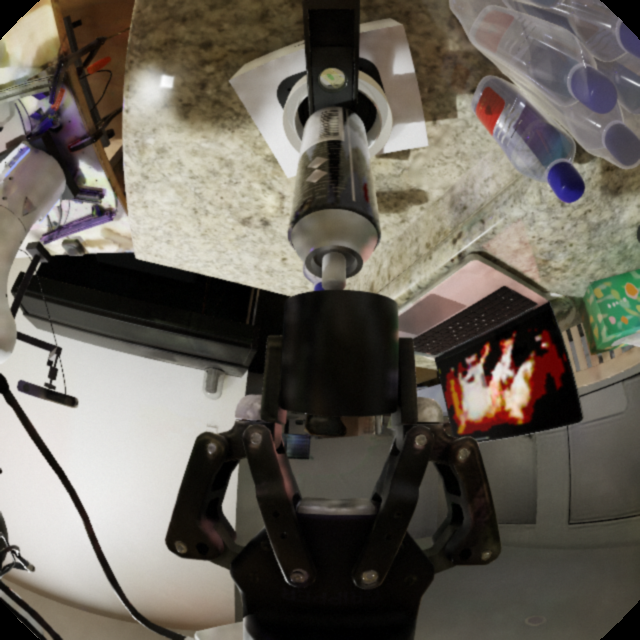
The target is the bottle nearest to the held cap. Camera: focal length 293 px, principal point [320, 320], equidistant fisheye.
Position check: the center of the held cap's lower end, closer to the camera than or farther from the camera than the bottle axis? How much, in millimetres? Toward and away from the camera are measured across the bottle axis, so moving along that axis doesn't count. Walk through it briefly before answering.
Leading end at [341, 306], bottle at [333, 286]
Gap along the axis ≈ 13.0 mm
Pushed straight on, it lands at [341, 282]
Its miss has a component of 4.3 px closer to the camera
Scale that way ≈ 1.12 px/mm
Offset = 4.3 / 1.12 = 3.8 mm
=> Closer, 3.8 mm
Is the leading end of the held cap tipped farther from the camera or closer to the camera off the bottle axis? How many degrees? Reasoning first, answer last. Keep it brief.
If it were straight, the held cap would be seen about 61° from end-on
It's seen about 76° from end-on
Its rear end leans 76 - 61 = 15° farther from the camera, so its leading end points closer to the camera
=> Closer, 15°
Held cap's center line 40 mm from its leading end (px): [338, 395]
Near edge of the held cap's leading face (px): [342, 289]
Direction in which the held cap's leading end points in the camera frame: [0.04, -0.98, 0.20]
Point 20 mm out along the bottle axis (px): [332, 324]
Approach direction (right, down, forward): [0.04, -0.90, 0.44]
